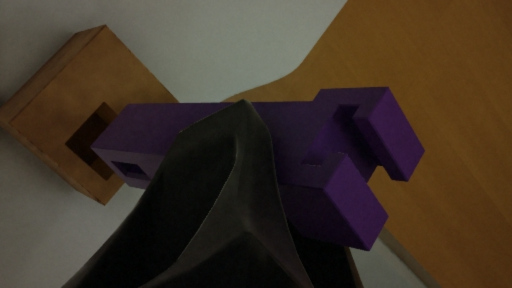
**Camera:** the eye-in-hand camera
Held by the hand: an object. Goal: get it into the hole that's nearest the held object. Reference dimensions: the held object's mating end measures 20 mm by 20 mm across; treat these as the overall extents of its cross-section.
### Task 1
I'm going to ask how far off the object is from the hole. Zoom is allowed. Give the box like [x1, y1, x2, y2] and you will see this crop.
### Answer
[30, 60, 190, 220]
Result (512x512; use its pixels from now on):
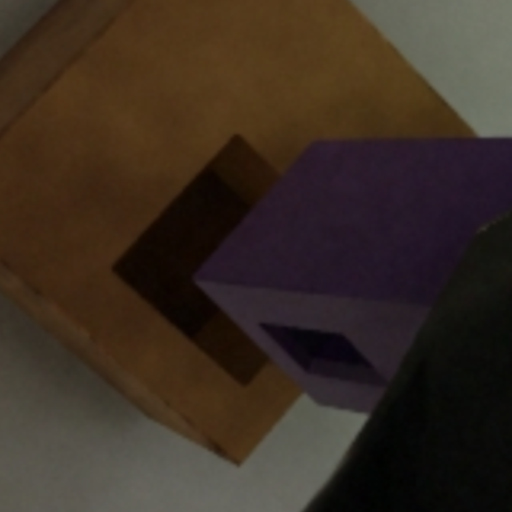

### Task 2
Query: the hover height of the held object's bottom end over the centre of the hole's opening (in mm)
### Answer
21.3 mm

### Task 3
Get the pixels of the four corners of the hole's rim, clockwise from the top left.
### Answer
(236, 132), (362, 254), (244, 388), (109, 268)

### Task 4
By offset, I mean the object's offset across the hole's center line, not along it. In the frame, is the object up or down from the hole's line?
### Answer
It's up from the line in the frame.

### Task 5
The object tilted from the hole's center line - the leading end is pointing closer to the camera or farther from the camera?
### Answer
closer

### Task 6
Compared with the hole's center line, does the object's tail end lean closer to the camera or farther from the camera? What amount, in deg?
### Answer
farther, 8.4°

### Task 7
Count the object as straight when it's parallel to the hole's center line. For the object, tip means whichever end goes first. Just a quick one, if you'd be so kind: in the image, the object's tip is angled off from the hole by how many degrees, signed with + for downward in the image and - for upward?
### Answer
+4.1°

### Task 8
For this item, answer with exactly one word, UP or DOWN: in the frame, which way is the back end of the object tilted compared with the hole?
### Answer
UP

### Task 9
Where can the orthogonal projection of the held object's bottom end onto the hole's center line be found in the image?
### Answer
(304, 276)

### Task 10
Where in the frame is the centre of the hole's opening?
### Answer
(240, 261)

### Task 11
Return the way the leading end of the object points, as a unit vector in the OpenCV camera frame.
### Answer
[-0.66, -0.04, 0.75]

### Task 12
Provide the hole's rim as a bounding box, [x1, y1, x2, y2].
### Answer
[109, 132, 362, 388]

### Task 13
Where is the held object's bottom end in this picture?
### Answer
(307, 271)

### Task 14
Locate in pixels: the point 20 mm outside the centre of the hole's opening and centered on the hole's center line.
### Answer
(299, 275)

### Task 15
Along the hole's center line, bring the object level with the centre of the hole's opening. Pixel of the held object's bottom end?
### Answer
(244, 256)

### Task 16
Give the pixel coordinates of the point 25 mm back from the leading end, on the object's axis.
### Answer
(436, 283)

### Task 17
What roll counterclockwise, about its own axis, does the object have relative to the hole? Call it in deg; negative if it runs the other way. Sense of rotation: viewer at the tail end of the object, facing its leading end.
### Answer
-1.5

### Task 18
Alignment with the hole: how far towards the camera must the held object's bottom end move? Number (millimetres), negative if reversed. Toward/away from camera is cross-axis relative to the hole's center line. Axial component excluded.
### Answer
0.2

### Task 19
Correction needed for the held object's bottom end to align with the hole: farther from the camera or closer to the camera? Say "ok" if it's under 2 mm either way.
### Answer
ok
